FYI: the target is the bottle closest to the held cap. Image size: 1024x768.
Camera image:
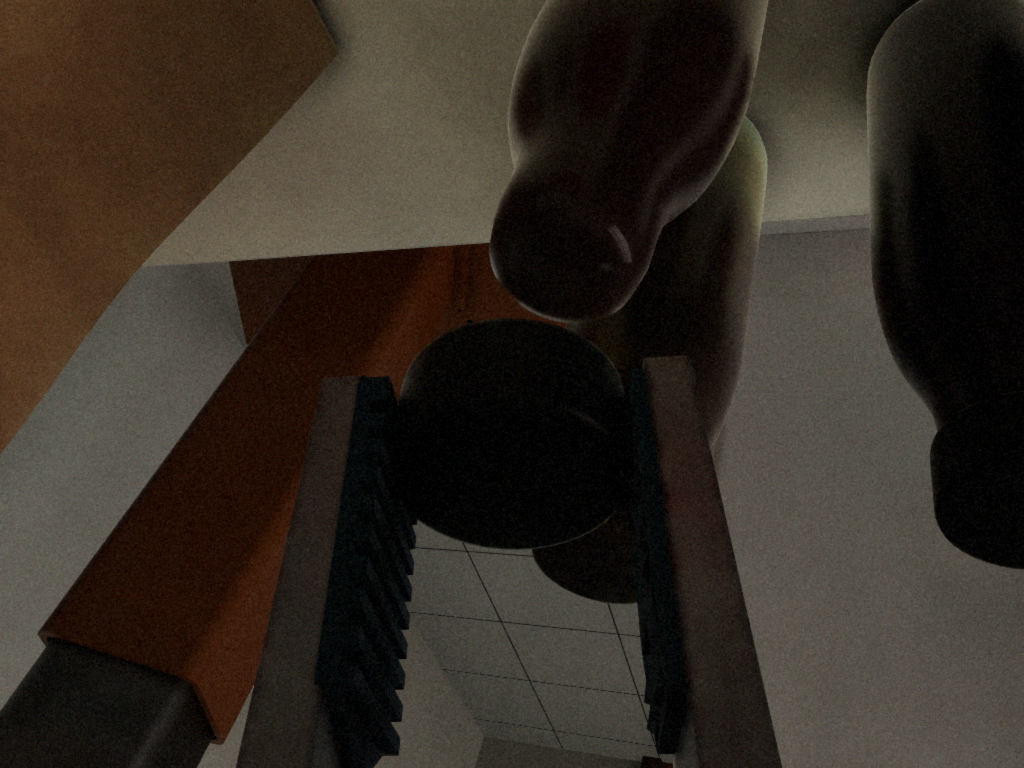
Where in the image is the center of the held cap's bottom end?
(513, 400)
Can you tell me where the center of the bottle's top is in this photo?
(559, 272)
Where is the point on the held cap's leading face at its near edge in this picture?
(543, 318)
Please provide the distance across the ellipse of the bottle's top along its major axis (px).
132
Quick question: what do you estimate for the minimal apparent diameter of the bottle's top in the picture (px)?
103
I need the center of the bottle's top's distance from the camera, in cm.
13.8 cm
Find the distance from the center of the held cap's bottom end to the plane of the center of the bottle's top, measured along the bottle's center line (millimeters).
26.9
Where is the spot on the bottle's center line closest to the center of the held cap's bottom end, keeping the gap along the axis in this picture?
(513, 387)
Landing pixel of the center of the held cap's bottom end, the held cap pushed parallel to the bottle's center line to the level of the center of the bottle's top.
(557, 285)
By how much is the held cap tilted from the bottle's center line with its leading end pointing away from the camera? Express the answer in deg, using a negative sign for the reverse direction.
4.0
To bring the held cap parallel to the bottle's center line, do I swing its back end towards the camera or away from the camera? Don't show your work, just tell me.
away
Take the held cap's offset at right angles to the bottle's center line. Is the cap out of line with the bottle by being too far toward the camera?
No
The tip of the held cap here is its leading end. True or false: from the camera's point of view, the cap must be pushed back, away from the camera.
False
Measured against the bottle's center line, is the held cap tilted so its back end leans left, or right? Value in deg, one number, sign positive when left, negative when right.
-13.3
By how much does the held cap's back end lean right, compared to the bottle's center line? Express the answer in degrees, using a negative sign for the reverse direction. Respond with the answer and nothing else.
13.3
